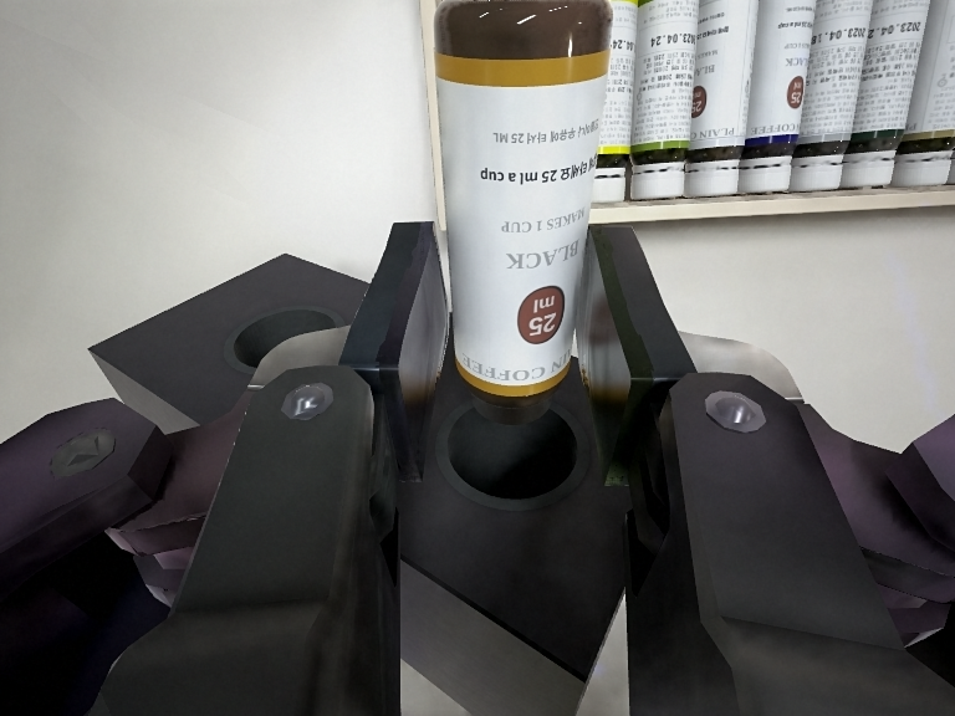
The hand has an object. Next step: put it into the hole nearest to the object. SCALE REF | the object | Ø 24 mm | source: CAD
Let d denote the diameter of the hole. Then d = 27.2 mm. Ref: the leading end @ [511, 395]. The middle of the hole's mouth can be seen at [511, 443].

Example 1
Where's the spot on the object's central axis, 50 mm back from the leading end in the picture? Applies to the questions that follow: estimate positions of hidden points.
[517, 168]
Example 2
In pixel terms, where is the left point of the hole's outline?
[447, 439]
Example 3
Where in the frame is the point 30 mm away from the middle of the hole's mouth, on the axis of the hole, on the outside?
[517, 326]
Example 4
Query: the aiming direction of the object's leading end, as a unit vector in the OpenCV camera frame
[0.03, 0.77, 0.64]
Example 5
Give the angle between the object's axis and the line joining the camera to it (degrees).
46 deg
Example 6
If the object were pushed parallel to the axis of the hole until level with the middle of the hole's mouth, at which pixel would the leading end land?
[511, 403]
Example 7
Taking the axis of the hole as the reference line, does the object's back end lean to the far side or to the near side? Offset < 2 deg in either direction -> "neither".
neither
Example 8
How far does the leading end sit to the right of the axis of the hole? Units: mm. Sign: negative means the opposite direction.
-1
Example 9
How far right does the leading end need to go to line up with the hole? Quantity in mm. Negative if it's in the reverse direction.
1
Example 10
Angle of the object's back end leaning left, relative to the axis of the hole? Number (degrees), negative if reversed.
1
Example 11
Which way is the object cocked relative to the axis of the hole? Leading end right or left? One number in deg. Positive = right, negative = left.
1
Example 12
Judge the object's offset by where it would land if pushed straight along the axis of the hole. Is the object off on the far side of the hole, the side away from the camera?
Yes
